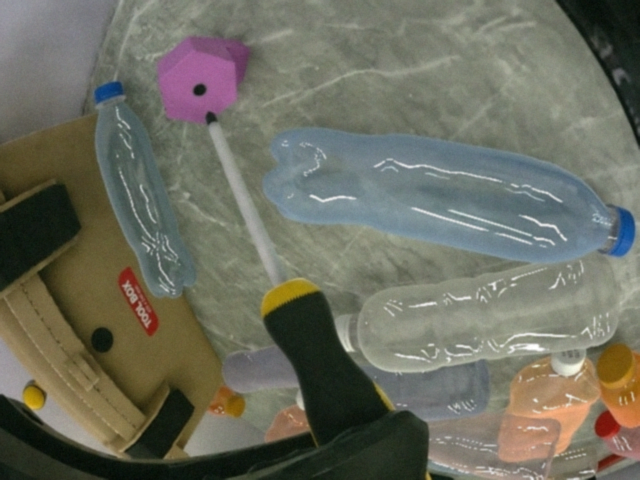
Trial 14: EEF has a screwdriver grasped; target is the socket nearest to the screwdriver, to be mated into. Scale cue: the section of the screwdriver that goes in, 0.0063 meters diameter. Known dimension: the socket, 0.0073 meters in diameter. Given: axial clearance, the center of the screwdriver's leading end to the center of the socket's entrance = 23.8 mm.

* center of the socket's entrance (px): [199, 90]
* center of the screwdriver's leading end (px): [208, 112]
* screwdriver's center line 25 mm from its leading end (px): [220, 143]
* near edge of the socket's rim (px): [198, 84]
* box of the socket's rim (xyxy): [193, 84, 206, 95]
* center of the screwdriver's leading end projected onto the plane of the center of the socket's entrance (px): [201, 92]
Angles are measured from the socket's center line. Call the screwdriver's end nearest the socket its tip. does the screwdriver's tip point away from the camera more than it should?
no
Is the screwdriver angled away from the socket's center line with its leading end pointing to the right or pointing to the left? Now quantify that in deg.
0 degrees
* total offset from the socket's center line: 2 mm
